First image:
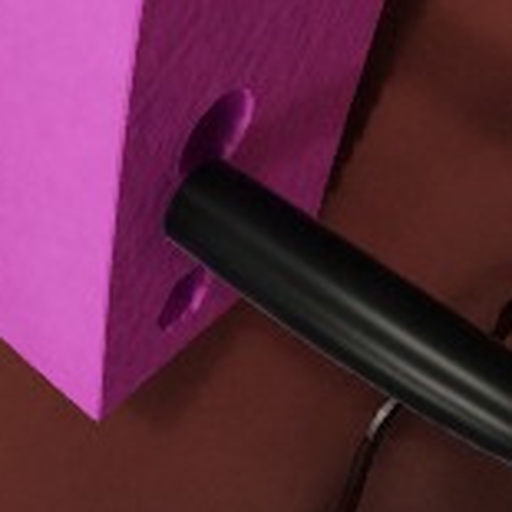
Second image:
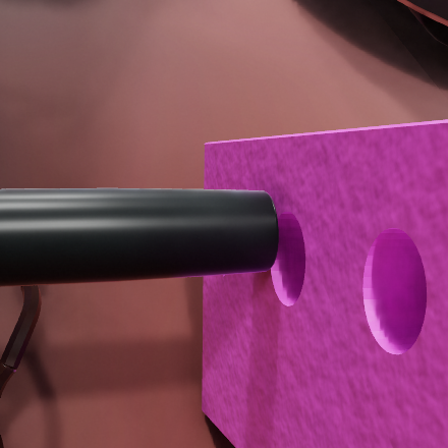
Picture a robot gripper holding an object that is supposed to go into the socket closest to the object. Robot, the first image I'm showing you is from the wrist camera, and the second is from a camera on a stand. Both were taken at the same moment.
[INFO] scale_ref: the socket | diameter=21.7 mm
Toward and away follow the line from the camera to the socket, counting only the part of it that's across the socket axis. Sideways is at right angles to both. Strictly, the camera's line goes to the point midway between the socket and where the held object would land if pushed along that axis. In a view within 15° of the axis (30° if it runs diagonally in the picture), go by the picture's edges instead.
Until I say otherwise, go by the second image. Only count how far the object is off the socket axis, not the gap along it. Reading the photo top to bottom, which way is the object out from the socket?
Toward the top
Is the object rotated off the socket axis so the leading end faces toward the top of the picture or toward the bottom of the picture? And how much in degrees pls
up, 2 degrees
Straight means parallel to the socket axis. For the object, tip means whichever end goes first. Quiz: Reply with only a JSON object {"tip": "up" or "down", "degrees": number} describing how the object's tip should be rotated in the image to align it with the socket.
{"tip": "down", "degrees": 2}
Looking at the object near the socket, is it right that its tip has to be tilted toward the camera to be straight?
No
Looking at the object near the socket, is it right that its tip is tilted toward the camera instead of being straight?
Yes
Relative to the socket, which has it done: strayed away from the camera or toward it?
away
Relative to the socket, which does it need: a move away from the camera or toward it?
toward
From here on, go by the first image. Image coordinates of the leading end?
(193, 196)
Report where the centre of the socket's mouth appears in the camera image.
(216, 137)
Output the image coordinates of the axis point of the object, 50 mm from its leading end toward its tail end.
(406, 342)
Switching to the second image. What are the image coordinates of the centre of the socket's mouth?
(286, 258)
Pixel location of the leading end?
(266, 231)
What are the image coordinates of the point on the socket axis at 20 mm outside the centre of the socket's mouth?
(199, 259)
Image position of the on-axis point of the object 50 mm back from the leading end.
(36, 237)
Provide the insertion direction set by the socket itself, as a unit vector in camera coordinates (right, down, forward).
[0.87, -0.03, 0.50]
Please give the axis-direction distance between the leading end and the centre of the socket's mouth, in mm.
0.7 mm
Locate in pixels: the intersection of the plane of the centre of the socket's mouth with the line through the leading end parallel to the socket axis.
(269, 231)
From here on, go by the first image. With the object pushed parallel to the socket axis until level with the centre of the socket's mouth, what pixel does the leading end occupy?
(190, 194)
